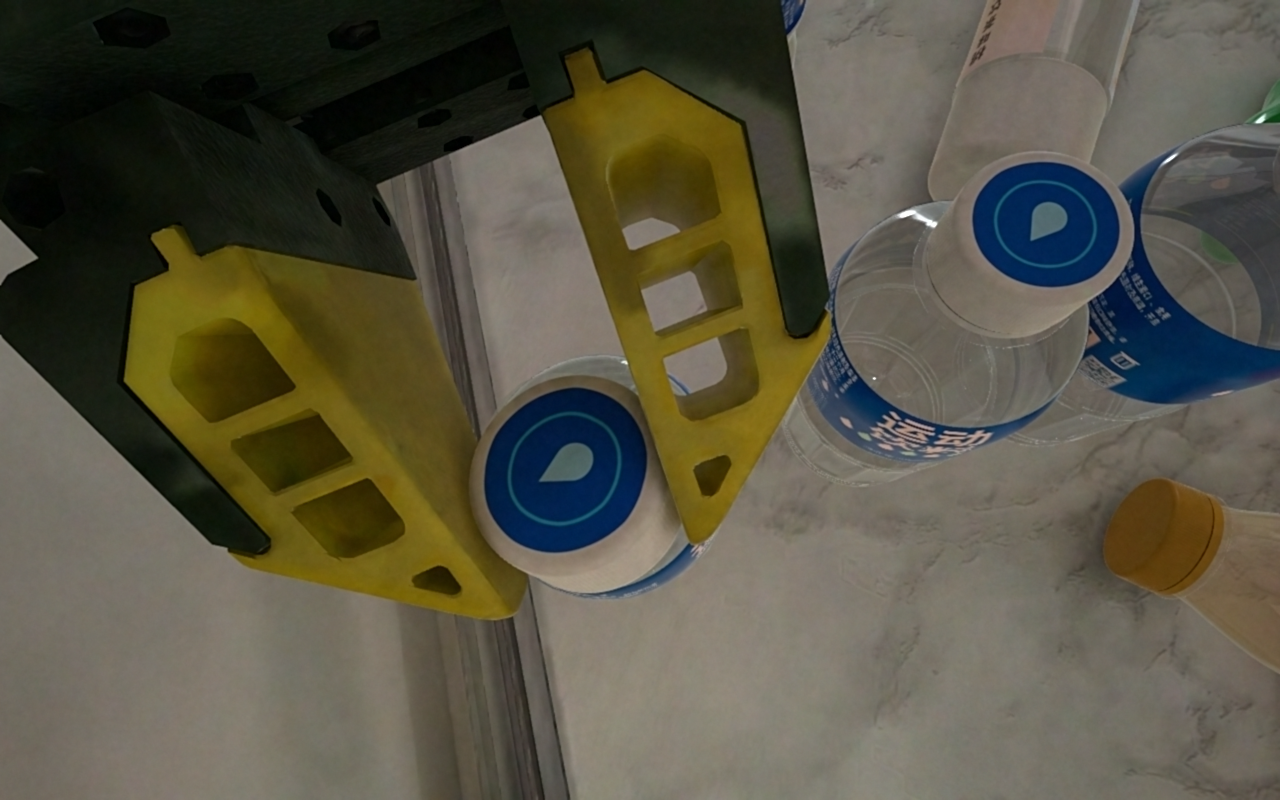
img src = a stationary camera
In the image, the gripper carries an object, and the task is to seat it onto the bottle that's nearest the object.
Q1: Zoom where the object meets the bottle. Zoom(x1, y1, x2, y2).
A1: zoom(420, 240, 920, 740)
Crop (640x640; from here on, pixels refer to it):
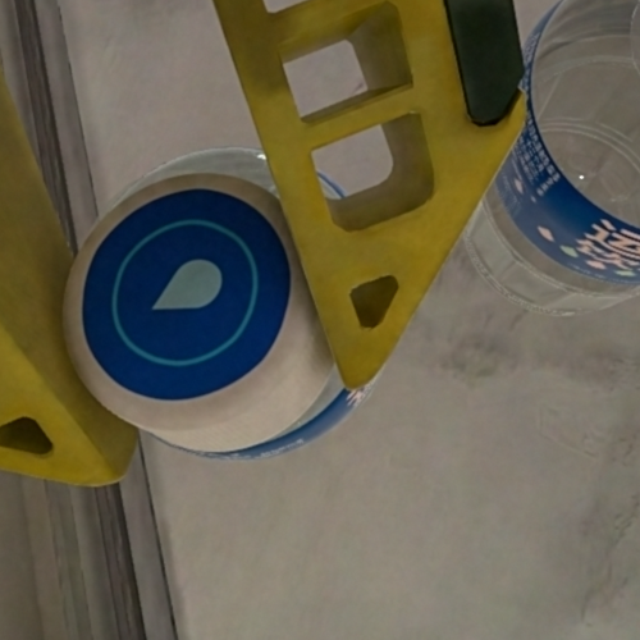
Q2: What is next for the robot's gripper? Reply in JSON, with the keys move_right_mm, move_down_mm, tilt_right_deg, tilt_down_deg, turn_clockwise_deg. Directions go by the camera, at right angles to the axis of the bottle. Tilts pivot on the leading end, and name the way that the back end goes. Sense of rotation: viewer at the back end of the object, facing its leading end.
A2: {"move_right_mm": -9.3, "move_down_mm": -10.7, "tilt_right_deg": 6, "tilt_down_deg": 11, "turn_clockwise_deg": 0}
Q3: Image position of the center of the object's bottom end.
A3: x=222, y=326
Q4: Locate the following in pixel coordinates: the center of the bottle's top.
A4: x=171, y=257
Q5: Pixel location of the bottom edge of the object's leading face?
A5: x=213, y=452
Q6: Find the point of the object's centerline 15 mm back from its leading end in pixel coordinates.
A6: x=184, y=290
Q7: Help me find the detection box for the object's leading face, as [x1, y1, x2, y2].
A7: [108, 216, 341, 451]
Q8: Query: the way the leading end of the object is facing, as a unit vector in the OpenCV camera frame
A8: [0.22, 0.40, 0.89]
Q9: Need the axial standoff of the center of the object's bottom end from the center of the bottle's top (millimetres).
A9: 9.3 mm
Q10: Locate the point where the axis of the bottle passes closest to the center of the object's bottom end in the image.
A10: x=153, y=246
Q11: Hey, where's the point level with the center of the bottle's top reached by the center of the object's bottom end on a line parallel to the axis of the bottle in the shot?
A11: x=235, y=332
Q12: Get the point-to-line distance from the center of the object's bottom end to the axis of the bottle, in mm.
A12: 14.2 mm
